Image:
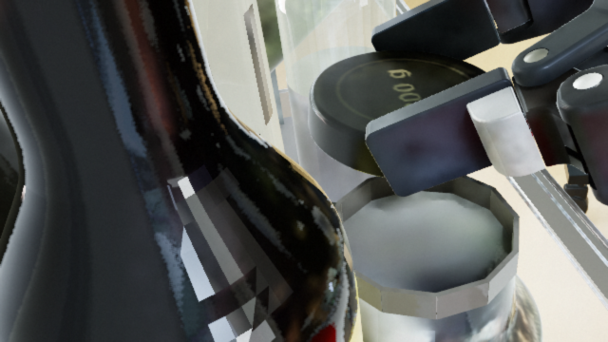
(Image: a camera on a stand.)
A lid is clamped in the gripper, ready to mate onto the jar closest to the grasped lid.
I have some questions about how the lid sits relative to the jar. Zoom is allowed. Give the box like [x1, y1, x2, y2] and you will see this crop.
[268, 2, 608, 342]
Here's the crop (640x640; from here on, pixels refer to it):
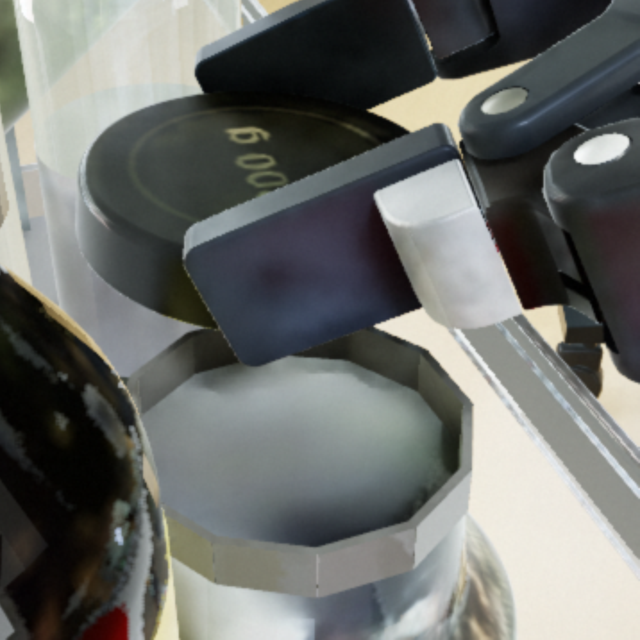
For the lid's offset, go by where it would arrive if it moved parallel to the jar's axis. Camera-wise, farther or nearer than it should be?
Farther
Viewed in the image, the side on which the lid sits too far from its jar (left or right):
Left
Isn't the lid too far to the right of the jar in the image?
No
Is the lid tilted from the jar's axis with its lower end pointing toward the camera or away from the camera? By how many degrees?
Toward, 2°
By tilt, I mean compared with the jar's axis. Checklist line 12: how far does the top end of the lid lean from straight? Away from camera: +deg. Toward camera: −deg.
2°
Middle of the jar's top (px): (288, 417)
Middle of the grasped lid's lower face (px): (257, 231)
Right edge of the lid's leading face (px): (443, 240)
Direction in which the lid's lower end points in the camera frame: [0.01, 0.82, 0.58]
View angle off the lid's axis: 59°
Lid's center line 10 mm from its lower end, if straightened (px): (255, 177)
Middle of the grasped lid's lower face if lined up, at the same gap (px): (287, 354)
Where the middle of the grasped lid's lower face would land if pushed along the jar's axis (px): (259, 290)
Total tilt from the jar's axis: 6°
